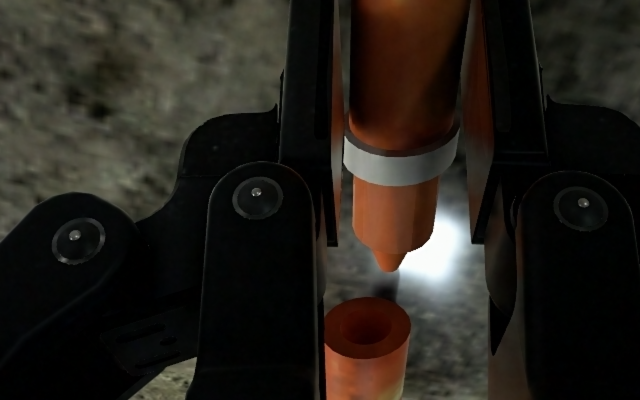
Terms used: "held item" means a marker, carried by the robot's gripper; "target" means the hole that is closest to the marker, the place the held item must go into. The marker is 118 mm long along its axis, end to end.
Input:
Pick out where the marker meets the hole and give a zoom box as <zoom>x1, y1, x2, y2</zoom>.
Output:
<zoom>200, 100, 500, 400</zoom>
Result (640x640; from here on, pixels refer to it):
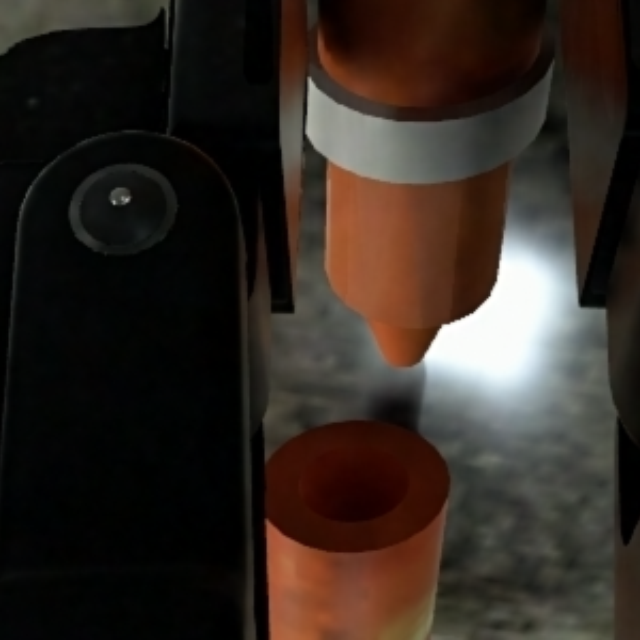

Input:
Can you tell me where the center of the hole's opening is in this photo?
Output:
[354, 484]

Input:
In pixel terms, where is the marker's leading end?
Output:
[403, 352]

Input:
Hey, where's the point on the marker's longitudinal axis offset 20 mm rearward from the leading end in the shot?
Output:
[416, 196]

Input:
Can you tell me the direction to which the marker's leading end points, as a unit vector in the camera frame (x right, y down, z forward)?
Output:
[0.02, 0.73, 0.68]

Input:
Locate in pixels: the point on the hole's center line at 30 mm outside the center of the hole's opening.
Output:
[368, 240]

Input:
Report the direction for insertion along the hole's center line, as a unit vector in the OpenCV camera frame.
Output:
[0.00, 0.82, 0.57]

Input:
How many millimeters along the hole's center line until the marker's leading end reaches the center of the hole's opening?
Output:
15.2 mm

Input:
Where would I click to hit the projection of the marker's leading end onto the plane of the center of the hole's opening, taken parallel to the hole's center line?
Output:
[394, 467]

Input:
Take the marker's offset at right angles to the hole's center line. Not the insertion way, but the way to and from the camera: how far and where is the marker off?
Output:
2.8 mm too far from the camera

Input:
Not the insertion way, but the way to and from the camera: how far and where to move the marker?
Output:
2.8 mm closer to the camera

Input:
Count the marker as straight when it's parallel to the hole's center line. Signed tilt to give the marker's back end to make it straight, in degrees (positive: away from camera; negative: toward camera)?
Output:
+8°
